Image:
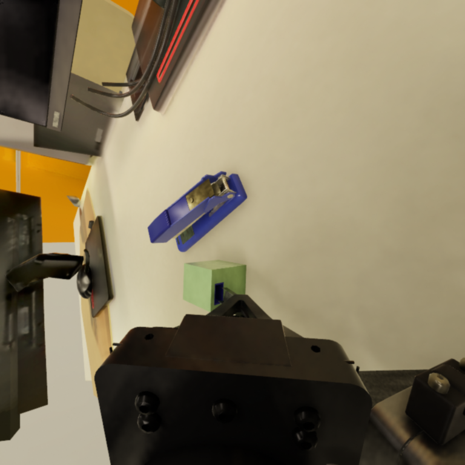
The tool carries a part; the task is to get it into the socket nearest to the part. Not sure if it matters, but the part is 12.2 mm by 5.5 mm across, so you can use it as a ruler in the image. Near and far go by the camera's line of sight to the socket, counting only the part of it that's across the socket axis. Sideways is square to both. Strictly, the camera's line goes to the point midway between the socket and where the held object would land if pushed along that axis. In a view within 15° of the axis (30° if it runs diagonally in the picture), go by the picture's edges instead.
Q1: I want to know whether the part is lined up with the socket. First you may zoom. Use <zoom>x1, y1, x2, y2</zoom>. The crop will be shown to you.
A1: <zoom>160, 250, 260, 350</zoom>
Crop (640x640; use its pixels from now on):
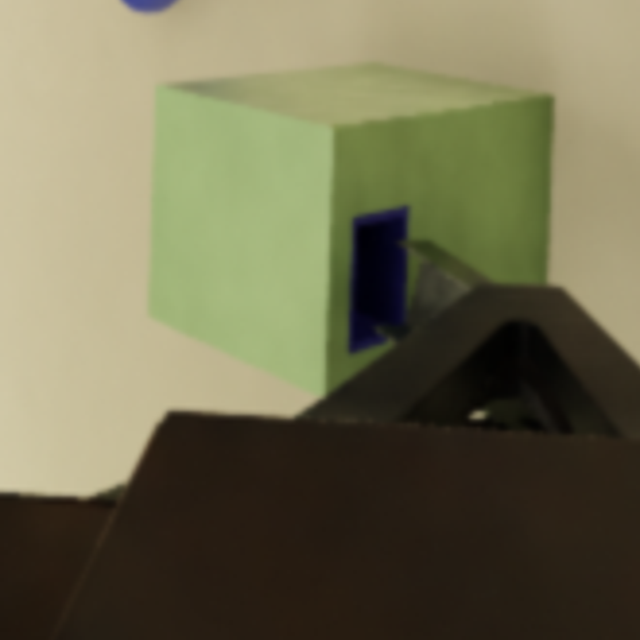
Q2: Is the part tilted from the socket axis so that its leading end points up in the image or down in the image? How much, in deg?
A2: up, 11 deg
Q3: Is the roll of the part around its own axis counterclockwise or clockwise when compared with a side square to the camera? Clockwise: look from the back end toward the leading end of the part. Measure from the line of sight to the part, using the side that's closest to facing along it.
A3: counterclockwise
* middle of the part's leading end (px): [402, 284]
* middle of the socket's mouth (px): [379, 278]
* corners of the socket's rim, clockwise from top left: [356, 226], [405, 215], [401, 328], [352, 343]
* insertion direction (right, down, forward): [-0.72, -0.03, 0.70]
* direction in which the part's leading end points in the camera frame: [-0.64, -0.19, 0.75]
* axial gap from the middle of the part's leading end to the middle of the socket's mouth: 4.0 mm
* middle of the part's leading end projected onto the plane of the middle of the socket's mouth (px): [381, 277]
